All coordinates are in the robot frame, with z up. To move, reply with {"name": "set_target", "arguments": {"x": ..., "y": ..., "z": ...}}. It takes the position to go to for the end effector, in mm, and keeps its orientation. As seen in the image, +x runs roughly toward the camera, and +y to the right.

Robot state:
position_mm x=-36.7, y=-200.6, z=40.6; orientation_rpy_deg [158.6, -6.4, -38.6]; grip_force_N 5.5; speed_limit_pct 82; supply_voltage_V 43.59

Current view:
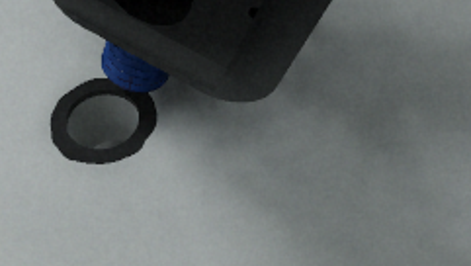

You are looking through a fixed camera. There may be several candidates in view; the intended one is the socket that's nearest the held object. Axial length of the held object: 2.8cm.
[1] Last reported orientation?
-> [158.6, -6.4, -38.6]
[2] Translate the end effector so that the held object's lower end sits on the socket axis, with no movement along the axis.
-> {"name": "set_target", "arguments": {"x": -33.3, "y": -206.1, "z": 40.6}}
